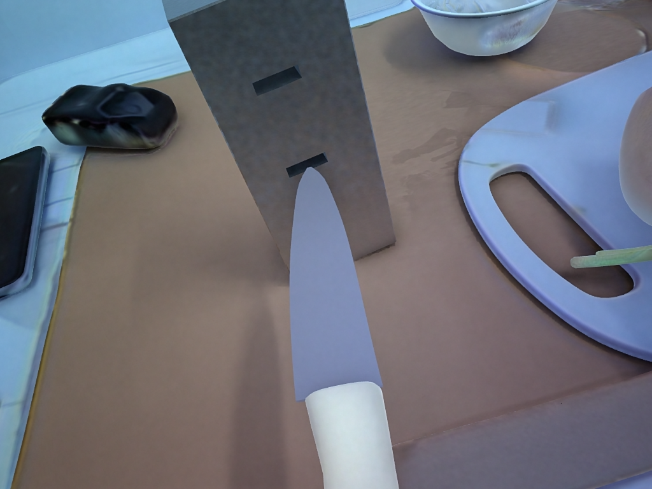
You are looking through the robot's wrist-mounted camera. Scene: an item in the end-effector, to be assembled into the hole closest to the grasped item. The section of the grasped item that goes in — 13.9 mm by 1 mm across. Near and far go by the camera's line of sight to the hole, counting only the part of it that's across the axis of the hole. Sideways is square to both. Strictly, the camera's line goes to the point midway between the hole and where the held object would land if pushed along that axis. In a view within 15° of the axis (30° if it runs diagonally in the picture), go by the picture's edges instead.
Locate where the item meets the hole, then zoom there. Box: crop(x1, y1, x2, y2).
crop(250, 100, 420, 270)
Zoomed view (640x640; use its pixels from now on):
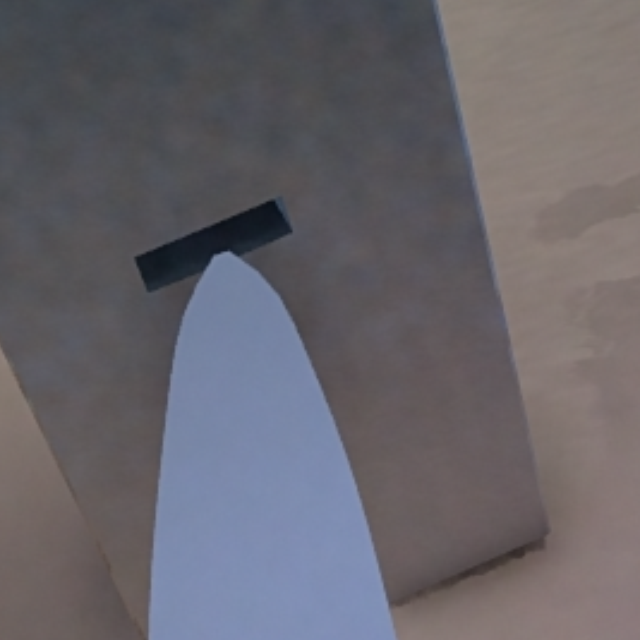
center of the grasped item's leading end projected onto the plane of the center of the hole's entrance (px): (184,180)
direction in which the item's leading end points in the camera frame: [-0.10, -0.68, 0.72]
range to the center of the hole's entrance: 22.1 cm
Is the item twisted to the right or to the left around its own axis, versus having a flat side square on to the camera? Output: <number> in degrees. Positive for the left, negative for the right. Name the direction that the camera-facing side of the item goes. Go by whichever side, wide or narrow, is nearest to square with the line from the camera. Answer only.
1
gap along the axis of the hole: 1.6 cm
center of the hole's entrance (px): (214,245)
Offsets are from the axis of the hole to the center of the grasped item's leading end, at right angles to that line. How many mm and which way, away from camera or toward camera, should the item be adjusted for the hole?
10 mm away from the camera.
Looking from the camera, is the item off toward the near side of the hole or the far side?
Near side
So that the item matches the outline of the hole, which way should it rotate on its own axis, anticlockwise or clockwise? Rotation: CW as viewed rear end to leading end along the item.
anticlockwise
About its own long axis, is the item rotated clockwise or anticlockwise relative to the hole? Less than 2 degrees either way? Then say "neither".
clockwise
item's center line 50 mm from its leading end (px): (267,580)
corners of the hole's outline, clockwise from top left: (133,257), (281,195), (293,233), (148,294)
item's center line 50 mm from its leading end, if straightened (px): (386,560)
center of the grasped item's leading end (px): (223,255)
